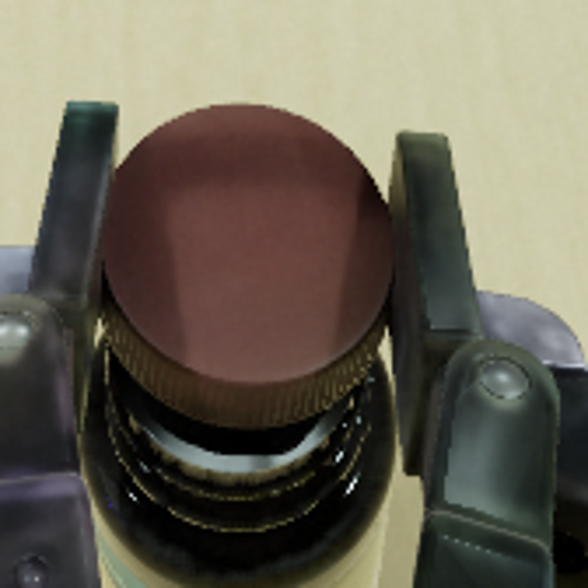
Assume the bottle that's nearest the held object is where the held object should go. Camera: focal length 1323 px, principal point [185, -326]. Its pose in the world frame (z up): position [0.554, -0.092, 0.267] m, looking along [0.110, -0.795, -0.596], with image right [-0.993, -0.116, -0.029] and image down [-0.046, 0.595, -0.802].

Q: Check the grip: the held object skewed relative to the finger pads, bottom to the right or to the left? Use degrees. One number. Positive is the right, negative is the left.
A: 0
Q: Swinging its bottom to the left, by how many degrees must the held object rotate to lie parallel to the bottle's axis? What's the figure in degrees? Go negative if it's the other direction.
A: -4
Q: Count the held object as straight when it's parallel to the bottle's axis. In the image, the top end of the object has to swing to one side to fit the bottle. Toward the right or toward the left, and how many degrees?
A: Toward the left, 4°
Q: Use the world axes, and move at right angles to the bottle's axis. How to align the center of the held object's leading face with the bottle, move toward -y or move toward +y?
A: +y
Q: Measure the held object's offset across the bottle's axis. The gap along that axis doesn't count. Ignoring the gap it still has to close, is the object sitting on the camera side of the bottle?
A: No
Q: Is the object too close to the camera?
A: No.
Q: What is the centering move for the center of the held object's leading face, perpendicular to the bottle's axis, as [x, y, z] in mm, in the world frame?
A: [0.3, 7.1, 0.0]
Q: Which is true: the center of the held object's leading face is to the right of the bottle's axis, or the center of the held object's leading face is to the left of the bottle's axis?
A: right
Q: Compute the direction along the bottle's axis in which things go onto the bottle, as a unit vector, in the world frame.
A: [0.00, 0.00, -1.00]
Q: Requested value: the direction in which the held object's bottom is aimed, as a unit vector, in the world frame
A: [0.07, -0.01, -1.00]
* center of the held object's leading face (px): [241, 271]
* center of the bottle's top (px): [235, 333]
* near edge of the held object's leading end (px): [243, 429]
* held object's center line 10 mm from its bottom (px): [246, 233]
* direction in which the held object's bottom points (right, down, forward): [-0.04, 0.79, 0.61]
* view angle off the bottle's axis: 27°
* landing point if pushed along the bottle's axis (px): [242, 283]
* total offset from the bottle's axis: 7 mm
